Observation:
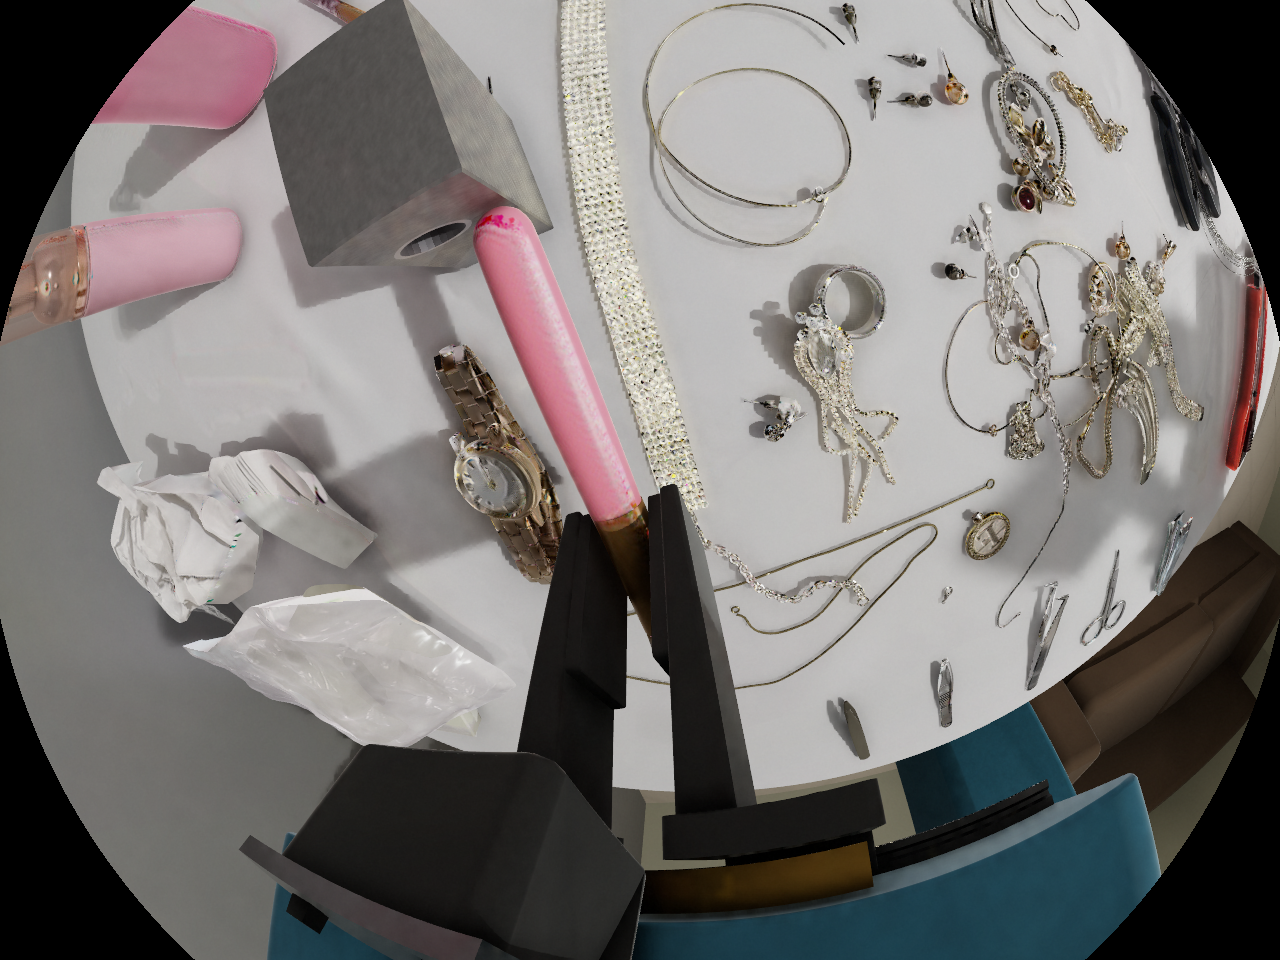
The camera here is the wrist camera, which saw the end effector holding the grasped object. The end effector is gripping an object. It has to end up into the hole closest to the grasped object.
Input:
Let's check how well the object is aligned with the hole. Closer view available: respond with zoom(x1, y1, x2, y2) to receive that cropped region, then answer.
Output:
zoom(240, 80, 630, 470)
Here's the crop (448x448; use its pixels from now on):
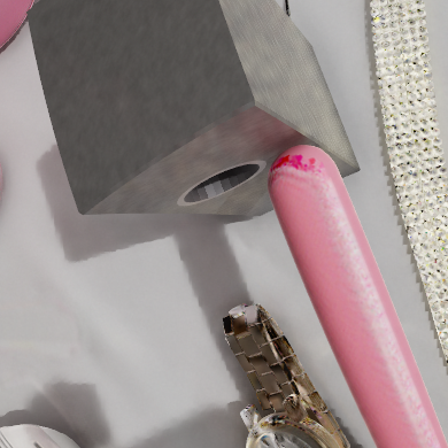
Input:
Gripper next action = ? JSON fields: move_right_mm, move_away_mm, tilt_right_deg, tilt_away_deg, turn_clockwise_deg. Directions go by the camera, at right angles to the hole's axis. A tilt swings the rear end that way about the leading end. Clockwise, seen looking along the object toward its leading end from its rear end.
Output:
{"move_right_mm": -13.8, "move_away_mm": 6.6, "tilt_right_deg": -1, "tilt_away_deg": 2, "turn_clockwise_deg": 0}
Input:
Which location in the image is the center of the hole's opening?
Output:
(221, 183)
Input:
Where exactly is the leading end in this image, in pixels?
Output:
(289, 149)
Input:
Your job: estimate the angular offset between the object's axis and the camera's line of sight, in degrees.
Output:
73°
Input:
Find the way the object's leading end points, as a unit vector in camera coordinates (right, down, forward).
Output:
[-0.35, -0.86, -0.37]
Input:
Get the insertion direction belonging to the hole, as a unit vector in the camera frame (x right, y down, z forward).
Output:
[-0.33, -0.86, -0.39]
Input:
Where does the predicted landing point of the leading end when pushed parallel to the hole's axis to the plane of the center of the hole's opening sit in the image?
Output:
(288, 145)
